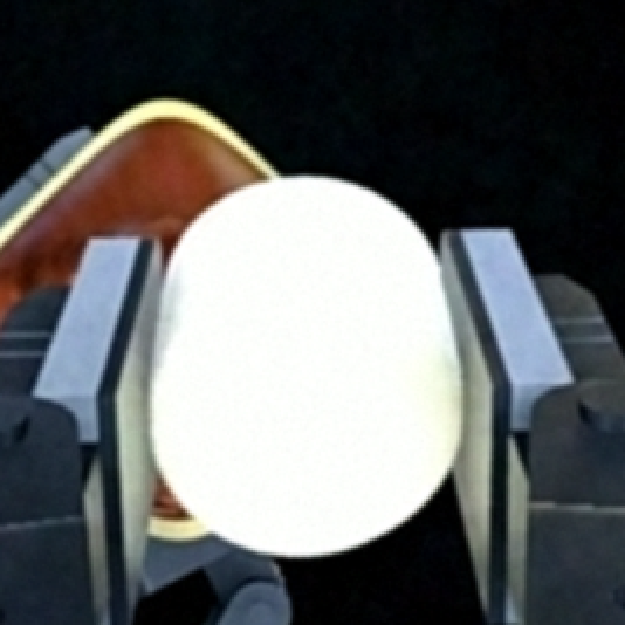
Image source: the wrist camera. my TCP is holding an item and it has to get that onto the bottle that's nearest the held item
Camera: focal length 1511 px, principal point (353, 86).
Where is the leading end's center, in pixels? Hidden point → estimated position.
(306, 307)
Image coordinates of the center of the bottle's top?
(171, 313)
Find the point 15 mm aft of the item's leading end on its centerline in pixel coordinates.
(307, 372)
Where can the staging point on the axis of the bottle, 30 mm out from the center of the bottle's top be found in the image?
(173, 314)
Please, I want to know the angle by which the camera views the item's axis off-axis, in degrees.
24.7
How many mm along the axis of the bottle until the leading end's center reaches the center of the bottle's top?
Can't tell exactly when looking along the axis: roughly 17 to 37 mm. A side view would settle it.
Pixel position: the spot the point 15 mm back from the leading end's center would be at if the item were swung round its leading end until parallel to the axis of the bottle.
(320, 307)
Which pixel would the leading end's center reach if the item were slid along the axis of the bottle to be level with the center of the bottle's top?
(283, 308)
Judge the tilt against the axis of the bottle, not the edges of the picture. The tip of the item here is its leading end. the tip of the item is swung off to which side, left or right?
right
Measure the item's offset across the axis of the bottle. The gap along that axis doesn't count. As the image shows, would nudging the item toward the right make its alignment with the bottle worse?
Yes
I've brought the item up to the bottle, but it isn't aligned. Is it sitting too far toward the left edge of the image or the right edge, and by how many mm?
The right edge, 14.3 mm
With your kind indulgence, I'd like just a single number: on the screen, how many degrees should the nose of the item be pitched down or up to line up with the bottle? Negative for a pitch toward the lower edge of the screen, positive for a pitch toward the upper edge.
-24.8°
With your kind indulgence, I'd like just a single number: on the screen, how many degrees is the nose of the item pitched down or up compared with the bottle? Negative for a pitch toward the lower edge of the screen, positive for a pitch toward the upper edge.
+24.8°
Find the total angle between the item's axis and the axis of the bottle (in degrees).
25.3
